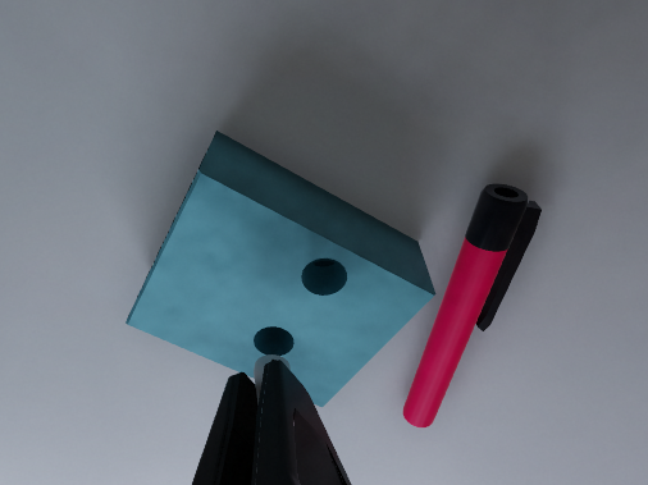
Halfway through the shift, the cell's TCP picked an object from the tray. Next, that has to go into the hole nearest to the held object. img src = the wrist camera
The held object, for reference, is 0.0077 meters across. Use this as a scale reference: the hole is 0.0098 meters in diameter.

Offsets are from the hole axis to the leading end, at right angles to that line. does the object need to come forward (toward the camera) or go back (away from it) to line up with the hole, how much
back, 4.9 mm
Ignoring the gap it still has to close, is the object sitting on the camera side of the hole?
Yes
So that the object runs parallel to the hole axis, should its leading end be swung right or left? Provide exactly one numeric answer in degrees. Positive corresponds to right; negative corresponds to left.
1
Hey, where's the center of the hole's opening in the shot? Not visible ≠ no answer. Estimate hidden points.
(273, 341)
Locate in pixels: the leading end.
(272, 367)
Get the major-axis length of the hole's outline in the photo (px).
41 px
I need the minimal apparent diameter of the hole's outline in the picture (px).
30 px
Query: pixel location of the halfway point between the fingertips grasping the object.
(290, 404)
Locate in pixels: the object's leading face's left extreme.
(254, 365)
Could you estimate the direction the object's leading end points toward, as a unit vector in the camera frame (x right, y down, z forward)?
[0.07, -0.63, 0.77]
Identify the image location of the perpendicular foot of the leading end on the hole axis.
(270, 382)
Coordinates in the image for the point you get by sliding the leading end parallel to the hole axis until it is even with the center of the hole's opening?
(275, 326)
